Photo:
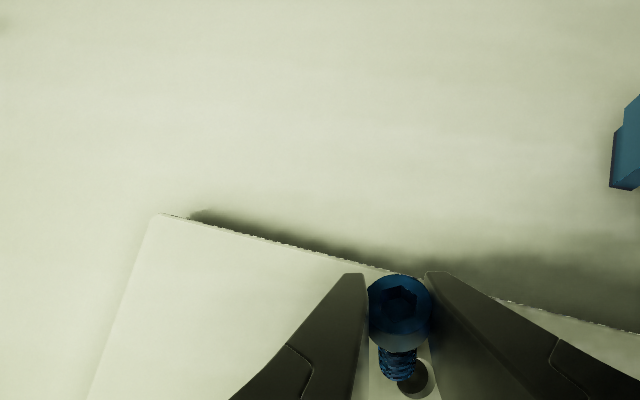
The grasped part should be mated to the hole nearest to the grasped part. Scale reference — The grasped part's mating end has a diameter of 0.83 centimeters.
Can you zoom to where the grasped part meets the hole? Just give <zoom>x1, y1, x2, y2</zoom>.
<zoom>340, 270, 470, 400</zoom>
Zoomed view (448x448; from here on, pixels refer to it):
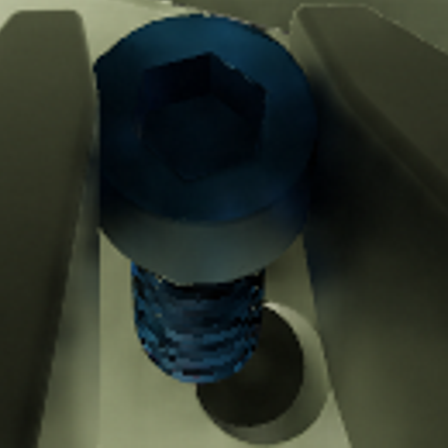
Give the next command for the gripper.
Tilt the grasped part's back end 2 degrees right and 24 degrees toward the bottom of the picture, pivoting on its leading end. Shift the grasped part 4.4 mm right and 3.3 mm toward the bottom of the picture. Then push it straight in.
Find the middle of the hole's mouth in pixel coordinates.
[261, 372]
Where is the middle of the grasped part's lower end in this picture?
[197, 321]
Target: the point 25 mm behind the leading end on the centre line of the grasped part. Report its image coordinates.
[198, 140]
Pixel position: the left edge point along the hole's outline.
[193, 372]
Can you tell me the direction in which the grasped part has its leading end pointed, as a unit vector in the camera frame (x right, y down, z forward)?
[0.11, 0.63, 0.77]
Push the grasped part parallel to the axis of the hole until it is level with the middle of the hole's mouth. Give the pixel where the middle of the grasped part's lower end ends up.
[193, 320]
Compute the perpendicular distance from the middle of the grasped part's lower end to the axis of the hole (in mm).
5.6 mm
